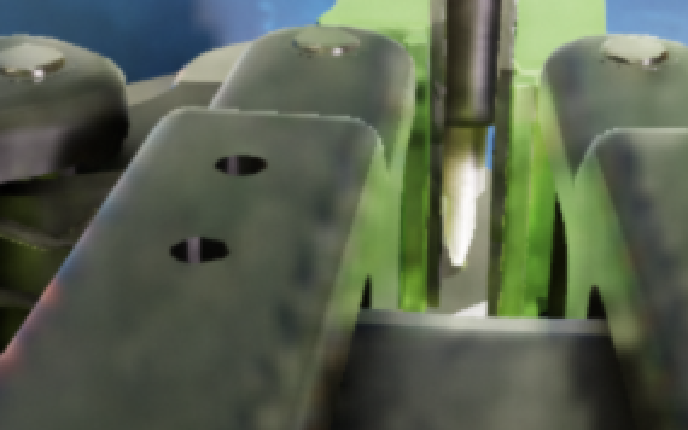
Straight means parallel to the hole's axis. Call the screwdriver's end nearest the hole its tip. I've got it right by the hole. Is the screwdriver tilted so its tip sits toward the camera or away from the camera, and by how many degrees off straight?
Tip toward the camera, 7°
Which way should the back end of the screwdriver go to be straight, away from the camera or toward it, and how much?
Toward the camera, 7 degrees.
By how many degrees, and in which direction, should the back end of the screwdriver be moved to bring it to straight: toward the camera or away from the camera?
7°, toward the camera
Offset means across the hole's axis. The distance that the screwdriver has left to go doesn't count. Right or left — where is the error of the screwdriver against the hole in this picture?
Right
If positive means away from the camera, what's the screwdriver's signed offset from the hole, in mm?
-11 mm
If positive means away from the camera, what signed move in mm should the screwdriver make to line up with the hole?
+11 mm
